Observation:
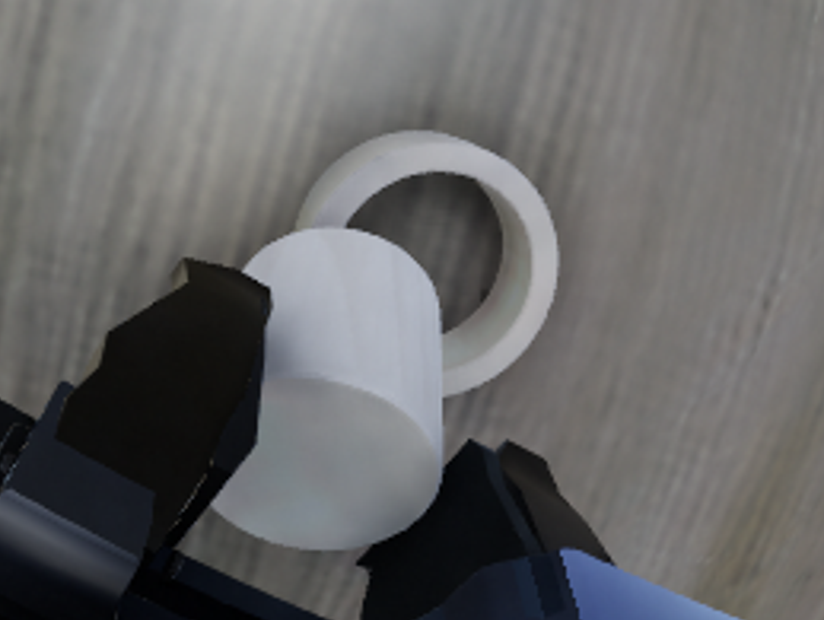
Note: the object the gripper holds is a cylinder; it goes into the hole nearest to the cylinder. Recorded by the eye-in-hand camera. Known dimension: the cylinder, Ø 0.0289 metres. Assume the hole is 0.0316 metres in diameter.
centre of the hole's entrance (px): [434, 276]
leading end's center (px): [335, 316]
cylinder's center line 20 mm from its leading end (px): [320, 413]
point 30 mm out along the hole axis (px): [496, 345]
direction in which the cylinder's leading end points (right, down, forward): [0.16, -0.43, 0.89]
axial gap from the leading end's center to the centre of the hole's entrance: 9.0 mm
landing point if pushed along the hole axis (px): [327, 297]
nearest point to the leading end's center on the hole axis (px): [450, 294]
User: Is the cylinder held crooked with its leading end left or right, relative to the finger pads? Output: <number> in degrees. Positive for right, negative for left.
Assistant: 0
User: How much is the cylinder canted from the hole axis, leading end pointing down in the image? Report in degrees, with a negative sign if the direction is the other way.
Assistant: -17
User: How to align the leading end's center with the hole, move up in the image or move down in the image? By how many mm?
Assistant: 2.8 mm up
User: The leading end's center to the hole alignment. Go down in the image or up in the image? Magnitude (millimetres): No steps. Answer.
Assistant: 2.8 mm up
